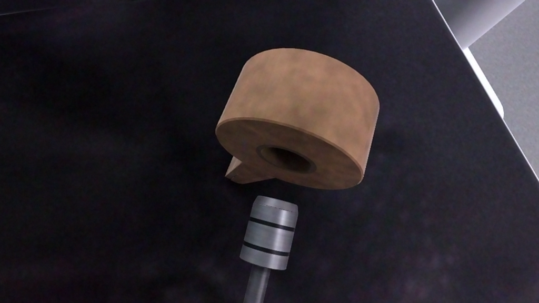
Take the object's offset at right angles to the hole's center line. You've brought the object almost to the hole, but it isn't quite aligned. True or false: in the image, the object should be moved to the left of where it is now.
True
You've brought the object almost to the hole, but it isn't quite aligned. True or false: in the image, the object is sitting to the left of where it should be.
False
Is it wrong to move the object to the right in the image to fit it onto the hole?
Yes
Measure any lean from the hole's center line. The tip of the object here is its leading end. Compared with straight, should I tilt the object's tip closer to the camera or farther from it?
Farther from the camera.
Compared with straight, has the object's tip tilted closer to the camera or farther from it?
Closer to the camera.
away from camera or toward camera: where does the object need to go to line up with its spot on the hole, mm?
toward camera, 5.1 mm
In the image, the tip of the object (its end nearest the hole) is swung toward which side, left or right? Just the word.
left
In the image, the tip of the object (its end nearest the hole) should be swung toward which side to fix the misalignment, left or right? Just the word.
right
